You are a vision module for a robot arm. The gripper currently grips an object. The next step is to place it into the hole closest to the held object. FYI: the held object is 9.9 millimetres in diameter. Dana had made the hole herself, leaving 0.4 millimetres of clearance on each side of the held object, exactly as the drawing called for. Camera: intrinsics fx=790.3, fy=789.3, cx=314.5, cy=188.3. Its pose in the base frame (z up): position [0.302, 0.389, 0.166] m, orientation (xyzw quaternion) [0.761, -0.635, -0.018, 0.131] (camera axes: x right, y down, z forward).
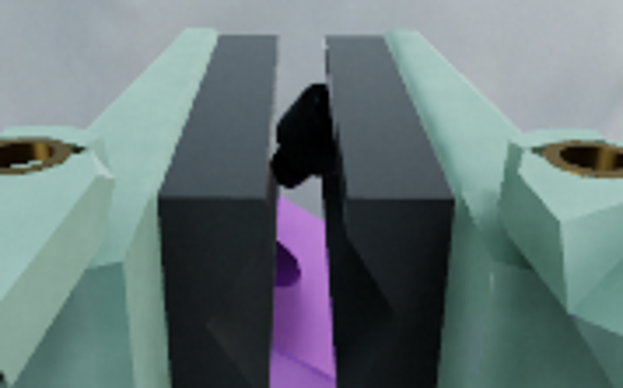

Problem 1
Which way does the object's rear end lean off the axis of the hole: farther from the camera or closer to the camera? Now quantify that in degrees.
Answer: Closer, 19 deg
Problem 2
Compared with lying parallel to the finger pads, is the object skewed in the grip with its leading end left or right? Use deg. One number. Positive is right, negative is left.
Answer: -28
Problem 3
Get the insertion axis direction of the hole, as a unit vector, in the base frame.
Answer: [-0.89, 0.30, -0.35]
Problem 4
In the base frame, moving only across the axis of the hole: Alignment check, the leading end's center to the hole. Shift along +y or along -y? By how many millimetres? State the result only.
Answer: -y, 4.3 mm
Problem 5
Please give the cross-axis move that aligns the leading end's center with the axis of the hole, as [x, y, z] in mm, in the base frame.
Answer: [-1.8, -4.3, 1.0]
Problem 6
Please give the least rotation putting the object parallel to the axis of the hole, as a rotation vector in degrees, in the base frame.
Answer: [6, 19, 2]
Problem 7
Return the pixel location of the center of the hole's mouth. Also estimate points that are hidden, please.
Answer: (268,258)
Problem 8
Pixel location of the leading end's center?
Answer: (283,173)
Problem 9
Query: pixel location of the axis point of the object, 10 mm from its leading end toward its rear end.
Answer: (321,132)
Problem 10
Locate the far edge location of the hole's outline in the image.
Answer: (279,241)
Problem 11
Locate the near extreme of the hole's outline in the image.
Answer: (256,277)
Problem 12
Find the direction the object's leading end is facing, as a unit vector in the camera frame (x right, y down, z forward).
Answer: [-0.49, 0.50, 0.71]
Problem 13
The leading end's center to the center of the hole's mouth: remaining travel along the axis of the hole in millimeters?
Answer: 12.6 mm
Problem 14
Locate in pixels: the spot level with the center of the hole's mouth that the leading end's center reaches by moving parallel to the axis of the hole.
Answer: (239,239)
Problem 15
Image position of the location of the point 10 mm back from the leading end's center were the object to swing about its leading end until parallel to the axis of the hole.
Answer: (321,116)
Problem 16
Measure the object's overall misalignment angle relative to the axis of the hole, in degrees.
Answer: 20 deg
